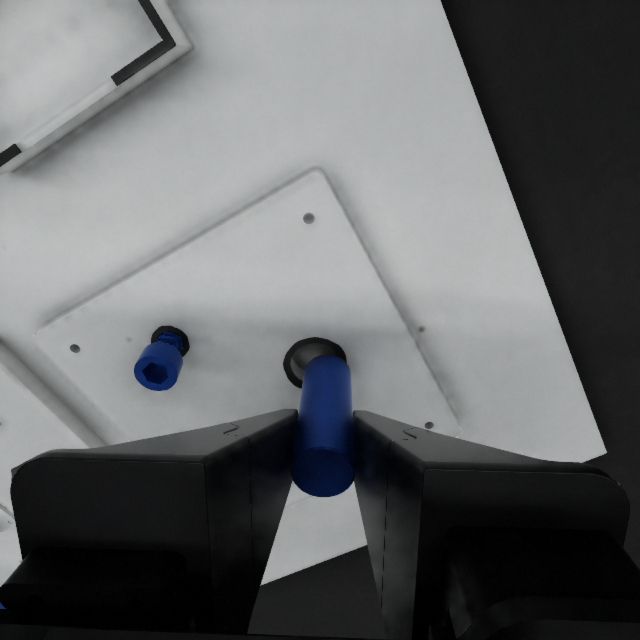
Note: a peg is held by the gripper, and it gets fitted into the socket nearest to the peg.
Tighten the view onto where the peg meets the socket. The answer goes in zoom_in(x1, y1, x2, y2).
zoom_in(210, 260, 480, 530)
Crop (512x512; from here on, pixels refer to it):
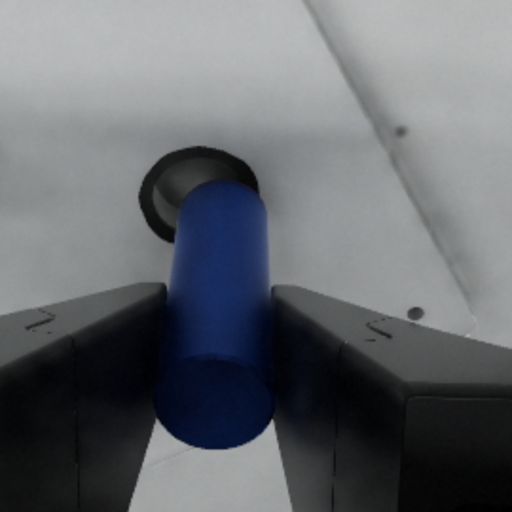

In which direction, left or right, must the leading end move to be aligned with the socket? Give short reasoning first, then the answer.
Leading end at (222, 217), socket at (199, 198)
Gap along the axis ≈ 2.1 mm
Pushed straight in, it lands at (222, 210)
Its miss has a component of 22.2 px right
Scale that way ≈ 5.48 px/mm
Offset = 22.2 / 5.48 = 4.1 mm
=> Left

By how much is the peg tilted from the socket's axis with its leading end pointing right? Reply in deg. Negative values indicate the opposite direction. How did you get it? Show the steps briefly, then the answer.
Leading end at (222, 217)
30 mm back along its center line: (218, 316)
If it were straight, that would be at (229, 328)
The difference has a component of 11.1 px left
At about 6.58 px/mm, that's 11.1 / 6.58 = 1.7 mm
Its back end leans asin(1.7 / 30) = 3° that way, so its leading end points right
=> 3

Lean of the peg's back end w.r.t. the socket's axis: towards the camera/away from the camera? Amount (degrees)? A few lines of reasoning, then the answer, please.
If it were straight, the peg would be seen about 34° from end-on
It's seen about 30° from end-on
Its back end leans 34 - 30 = 4° towards the camera, so its leading end points away from the camera
=> Towards, 4 degrees

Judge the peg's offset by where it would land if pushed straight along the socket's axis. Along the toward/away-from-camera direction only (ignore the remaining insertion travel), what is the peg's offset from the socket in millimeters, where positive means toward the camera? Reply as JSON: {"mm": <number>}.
{"mm": -2.9}

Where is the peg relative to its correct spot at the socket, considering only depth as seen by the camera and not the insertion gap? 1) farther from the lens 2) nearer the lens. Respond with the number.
1
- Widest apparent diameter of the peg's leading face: 89 px
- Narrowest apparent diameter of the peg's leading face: 77 px
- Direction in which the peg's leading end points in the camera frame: [0.04, -0.40, 0.92]
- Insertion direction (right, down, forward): [-0.02, -0.47, 0.88]
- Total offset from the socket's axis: 5.0 mm
